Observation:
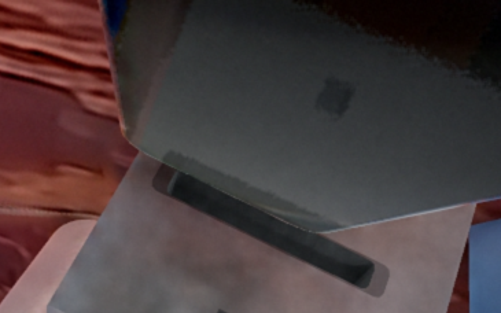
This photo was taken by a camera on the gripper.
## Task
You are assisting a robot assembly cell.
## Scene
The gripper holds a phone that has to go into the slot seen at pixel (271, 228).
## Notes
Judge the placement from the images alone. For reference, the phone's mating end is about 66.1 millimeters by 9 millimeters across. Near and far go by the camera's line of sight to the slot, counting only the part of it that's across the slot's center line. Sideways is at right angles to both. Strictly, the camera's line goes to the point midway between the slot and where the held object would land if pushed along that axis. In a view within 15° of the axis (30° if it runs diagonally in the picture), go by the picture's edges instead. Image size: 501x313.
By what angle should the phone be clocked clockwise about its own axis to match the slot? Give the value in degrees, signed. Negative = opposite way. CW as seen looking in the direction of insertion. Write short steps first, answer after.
Across its leading end, its midline runs from x=141, y=136 to x=308, y=218
Matched to the slot, that would run from x=143, y=133 to x=306, y=221
So it's rolled about 2° anticlockwise
Answer: 2

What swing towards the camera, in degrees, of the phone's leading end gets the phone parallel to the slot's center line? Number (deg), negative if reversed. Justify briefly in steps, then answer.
Leading end at x=225, y=177
50 mm back along its center line: x=264, y=131
If it were straight, that would be at x=285, y=43
The difference has a component of 70.7 px nearer to the camera
At about 3.45 px/mm, that's 70.7 / 3.45 = 20.5 mm
Its back end leans asin(20.5 / 50) = 24° that way, so its leading end points further from the camera
Answer: 24

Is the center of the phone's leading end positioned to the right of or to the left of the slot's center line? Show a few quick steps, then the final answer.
Leading end at x=225, y=177, slot at x=271, y=228
Gap along the axis ≈ 9.0 mm
Pushed straight in, it lands at x=218, y=194
Its miss has a component of 62.9 px to the left
Scale that way ≈ 3.28 px/mm
Offset = 62.9 / 3.28 = 19.2 mm
Answer: left

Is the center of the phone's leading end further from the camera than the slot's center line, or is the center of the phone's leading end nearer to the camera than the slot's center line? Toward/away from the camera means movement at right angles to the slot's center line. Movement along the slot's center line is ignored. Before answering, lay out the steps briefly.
Leading end at x=225, y=177, slot at x=271, y=228
Gap along the axis ≈ 9.0 mm
Pushed straight in, it lands at x=218, y=194
Its miss has a component of 4.2 px further from the camera
Scale that way ≈ 2.7 px/mm
Offset = 4.2 / 2.7 = 1.6 mm
Answer: further
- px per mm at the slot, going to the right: 3.3
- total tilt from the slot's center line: 25°
